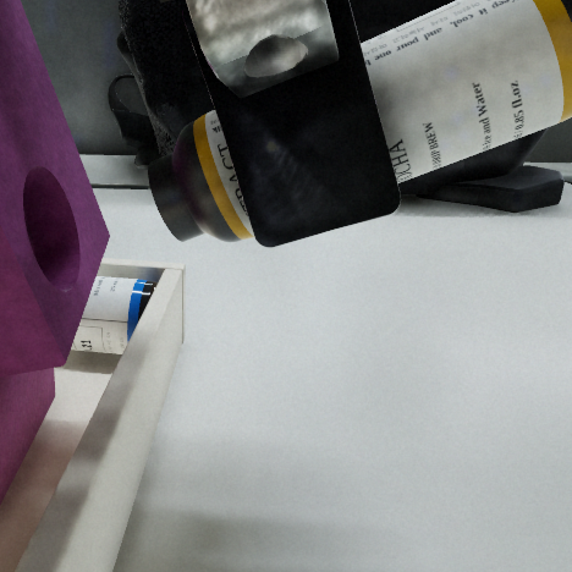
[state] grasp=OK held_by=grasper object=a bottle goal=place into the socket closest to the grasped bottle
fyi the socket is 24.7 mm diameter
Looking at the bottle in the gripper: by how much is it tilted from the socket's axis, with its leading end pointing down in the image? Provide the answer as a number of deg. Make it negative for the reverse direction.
9
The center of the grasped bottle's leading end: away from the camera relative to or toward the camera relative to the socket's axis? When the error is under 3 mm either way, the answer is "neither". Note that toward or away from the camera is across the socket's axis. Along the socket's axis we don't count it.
neither
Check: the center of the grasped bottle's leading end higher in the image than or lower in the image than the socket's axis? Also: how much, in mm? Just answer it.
Higher, 0.2 mm
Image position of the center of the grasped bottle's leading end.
(168, 201)
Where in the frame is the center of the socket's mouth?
(54, 228)
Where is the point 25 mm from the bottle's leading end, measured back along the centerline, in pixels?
(296, 148)
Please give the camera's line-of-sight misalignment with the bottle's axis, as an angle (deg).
73°
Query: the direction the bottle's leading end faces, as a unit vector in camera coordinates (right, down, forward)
[-0.89, 0.34, 0.30]
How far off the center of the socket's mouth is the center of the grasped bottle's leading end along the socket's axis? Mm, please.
23.2 mm
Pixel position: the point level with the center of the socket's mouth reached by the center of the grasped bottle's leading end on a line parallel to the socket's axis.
(54, 227)
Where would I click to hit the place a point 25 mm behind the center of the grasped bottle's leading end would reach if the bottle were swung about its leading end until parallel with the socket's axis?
(302, 171)
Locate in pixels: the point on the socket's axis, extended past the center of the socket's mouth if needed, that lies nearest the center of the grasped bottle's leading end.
(168, 202)
